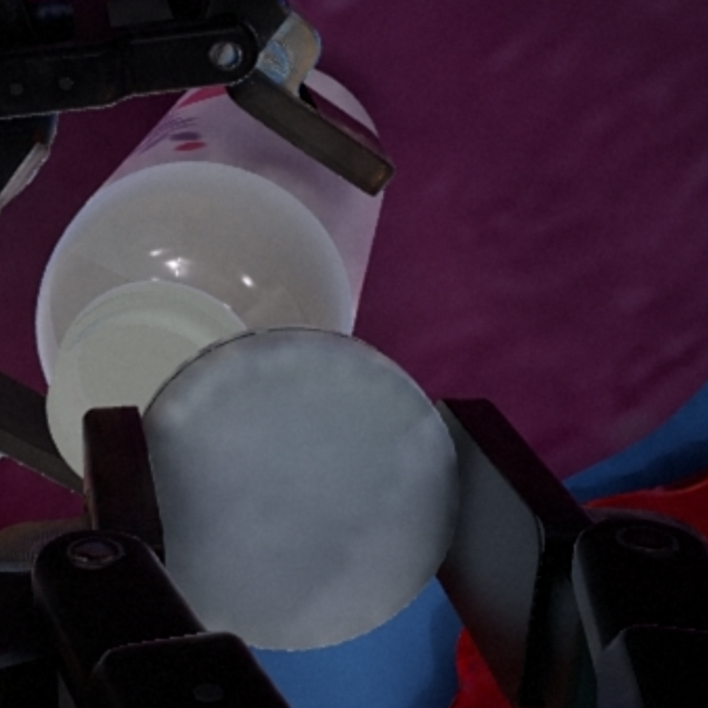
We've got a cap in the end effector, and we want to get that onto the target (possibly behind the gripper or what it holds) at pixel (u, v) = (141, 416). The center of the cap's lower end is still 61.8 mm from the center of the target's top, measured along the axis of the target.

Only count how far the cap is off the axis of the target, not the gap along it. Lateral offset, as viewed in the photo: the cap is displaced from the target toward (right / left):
Right

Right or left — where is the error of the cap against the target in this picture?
Right

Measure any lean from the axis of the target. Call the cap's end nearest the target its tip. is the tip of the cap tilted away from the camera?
yes

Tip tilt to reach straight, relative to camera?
11.0° toward the camera.

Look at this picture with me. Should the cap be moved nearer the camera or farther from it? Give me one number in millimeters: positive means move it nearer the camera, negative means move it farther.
-30.3 mm

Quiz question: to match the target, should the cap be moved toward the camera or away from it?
Away from it

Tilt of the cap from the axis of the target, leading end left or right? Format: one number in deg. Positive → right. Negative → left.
-11.2

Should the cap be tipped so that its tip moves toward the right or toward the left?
Its tip should move toward the right.

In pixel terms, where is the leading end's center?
(282, 474)

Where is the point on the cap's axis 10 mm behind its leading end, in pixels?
(294, 502)

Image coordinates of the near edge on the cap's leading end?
(334, 328)

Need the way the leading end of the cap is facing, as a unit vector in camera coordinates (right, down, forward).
[0.04, -0.30, 0.95]

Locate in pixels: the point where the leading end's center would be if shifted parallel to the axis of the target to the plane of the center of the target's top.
(321, 310)
